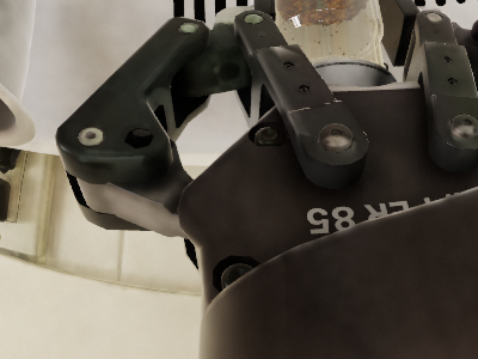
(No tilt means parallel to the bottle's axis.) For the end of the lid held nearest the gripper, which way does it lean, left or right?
right
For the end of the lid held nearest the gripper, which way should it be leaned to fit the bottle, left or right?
left
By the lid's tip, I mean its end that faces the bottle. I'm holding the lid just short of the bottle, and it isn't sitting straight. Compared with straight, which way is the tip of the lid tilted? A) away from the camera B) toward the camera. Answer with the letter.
A
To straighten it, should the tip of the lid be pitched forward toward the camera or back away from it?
The tip should be pitched forward toward the camera.
